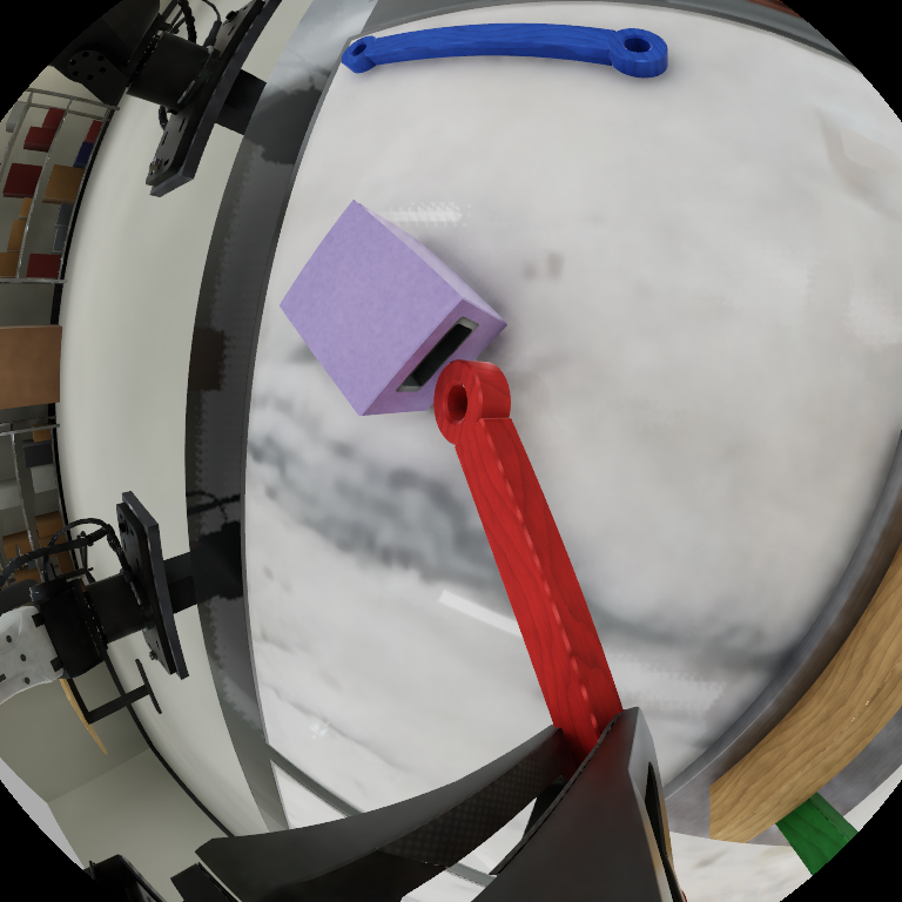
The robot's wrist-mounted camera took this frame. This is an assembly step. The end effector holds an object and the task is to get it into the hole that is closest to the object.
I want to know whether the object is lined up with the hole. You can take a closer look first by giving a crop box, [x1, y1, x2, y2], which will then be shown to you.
[330, 220, 700, 590]
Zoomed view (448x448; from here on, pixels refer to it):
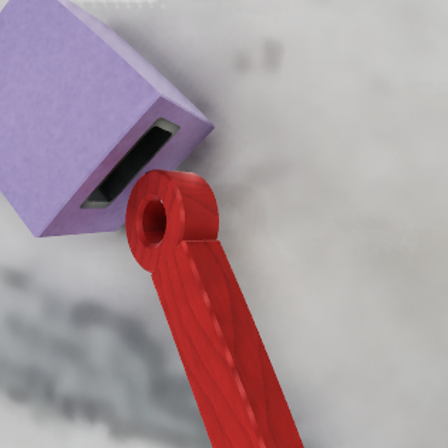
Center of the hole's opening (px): [130, 166]
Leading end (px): [153, 182]
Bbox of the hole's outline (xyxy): [86, 125, 173, 201]
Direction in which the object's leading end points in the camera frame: [-0.31, -0.87, 0.38]
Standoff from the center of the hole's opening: 5 mm
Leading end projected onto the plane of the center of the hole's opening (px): [139, 166]
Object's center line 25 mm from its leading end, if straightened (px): [226, 265]
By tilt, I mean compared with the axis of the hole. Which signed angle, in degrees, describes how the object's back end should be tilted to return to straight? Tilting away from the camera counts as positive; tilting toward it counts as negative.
+16°
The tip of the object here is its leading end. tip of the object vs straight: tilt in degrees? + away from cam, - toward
+16°
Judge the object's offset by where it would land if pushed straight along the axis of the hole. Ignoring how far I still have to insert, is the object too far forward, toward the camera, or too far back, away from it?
It's too far back.
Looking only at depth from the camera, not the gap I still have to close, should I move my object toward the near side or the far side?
Toward the near side.
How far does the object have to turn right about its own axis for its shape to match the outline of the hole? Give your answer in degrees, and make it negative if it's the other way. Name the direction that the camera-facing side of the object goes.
24
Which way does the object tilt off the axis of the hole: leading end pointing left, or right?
Right
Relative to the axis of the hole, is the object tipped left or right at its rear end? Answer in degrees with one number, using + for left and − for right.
16
